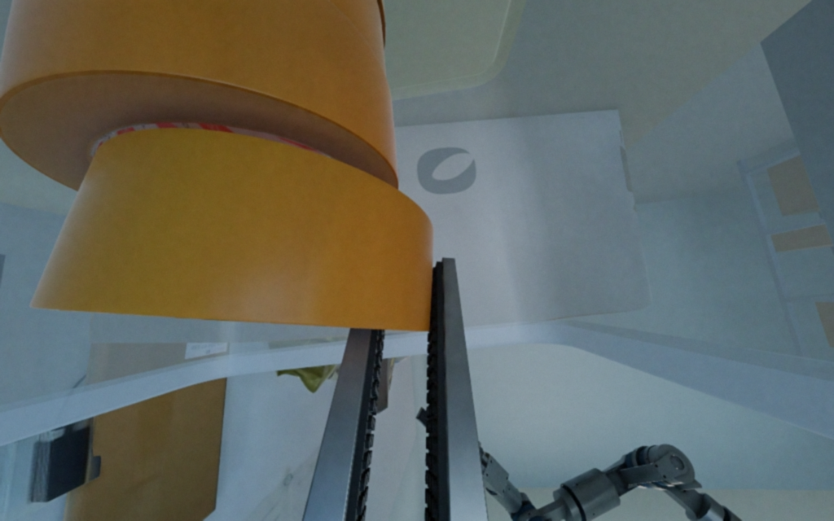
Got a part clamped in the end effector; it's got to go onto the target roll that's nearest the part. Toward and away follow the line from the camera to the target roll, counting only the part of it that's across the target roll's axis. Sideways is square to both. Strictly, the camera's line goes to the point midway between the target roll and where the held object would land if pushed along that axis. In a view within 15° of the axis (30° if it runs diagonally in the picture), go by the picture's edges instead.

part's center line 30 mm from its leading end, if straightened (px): (302, 306)
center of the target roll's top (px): (259, 194)
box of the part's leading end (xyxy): [96, 127, 433, 260]
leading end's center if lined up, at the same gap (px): (258, 224)
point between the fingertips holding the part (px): (410, 277)
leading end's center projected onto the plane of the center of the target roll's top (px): (300, 198)
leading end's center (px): (301, 226)
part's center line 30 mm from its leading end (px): (286, 306)
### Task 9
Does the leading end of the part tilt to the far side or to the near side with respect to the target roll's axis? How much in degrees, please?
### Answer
far side, 0.8 degrees
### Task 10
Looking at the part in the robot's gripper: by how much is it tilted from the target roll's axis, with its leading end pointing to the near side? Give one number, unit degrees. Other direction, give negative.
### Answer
-0.8
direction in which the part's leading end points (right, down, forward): [0.06, -0.97, 0.25]
